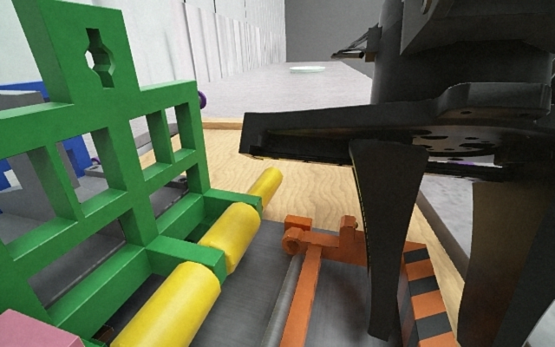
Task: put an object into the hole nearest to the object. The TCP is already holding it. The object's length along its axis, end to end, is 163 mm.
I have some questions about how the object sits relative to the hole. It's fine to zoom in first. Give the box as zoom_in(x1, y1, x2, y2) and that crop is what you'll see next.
zoom_in(250, 230, 350, 330)
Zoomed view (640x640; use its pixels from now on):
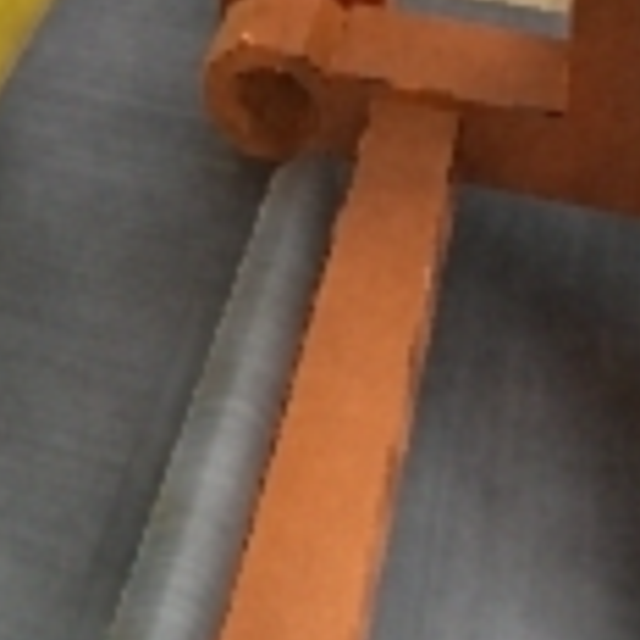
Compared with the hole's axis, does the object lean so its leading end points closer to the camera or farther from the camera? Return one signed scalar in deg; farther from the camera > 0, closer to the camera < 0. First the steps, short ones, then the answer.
Leading end at (315, 160)
30 mm back along its center line: (241, 392)
If it were straight, that would be at (222, 456)
The difference has a component of 57.8 px closer to the camera
At about 9.15 px/mm, that's 57.8 / 9.15 = 6.3 mm
Its tail end leans asin(6.3 / 30) = 12° that way, so its leading end points farther from the camera
Answer: +12
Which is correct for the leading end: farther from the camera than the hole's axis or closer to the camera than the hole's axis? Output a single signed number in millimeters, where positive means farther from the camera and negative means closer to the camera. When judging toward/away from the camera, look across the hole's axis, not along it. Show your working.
Leading end at (315, 160), hole at (272, 105)
Gap along the axis ≈ 3.2 mm
Pushed straight in, it lands at (323, 134)
Its miss has a component of 8.8 px farther from the camera
Scale that way ≈ 8.32 px/mm
Offset = 8.8 / 8.32 = 1.1 mm
Answer: +1.1
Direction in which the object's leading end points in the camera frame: [0.25, -0.24, 0.94]
